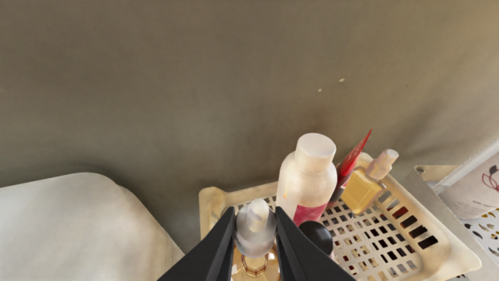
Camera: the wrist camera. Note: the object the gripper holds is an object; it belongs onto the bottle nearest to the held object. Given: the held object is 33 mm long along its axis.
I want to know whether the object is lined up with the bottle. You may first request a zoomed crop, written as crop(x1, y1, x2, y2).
crop(210, 171, 320, 281)
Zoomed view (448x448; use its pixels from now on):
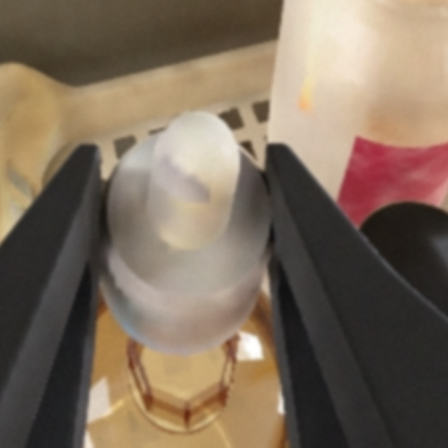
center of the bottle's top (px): [182, 341]
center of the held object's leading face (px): [180, 259]
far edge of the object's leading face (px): [179, 177]
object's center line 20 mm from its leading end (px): [180, 199]
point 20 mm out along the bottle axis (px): [181, 301]
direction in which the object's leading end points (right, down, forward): [0.02, 0.74, 0.67]
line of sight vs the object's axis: 20 degrees
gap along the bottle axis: 32.2 mm
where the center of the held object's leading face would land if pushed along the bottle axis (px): [181, 330]
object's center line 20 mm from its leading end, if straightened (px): [179, 198]
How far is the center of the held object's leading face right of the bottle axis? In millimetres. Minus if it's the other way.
-0.2
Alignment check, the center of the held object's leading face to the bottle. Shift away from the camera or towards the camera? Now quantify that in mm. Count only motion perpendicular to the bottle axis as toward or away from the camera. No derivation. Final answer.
1.7 mm towards
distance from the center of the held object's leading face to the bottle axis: 1.7 mm
